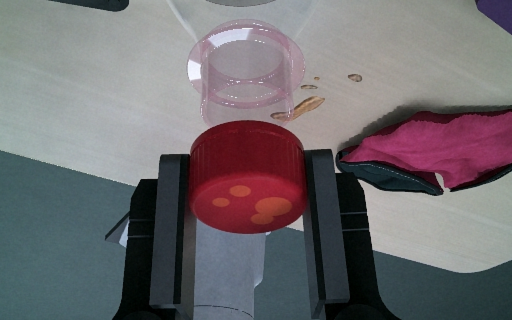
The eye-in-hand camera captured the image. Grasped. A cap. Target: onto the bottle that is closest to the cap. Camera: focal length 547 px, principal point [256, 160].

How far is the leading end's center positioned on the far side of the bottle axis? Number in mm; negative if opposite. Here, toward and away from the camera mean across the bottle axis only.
3

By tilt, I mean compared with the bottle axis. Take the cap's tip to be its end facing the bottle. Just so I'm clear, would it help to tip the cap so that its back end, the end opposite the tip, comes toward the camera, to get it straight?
No

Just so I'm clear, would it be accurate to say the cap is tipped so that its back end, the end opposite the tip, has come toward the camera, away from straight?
Yes

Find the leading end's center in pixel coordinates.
[247, 155]

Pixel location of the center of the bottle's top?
[247, 112]

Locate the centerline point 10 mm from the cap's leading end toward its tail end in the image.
[247, 188]

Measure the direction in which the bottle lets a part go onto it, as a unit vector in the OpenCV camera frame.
[-0.01, -0.84, 0.54]

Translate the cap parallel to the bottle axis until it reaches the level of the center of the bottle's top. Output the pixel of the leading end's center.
[247, 120]

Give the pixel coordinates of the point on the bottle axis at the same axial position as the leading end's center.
[247, 148]
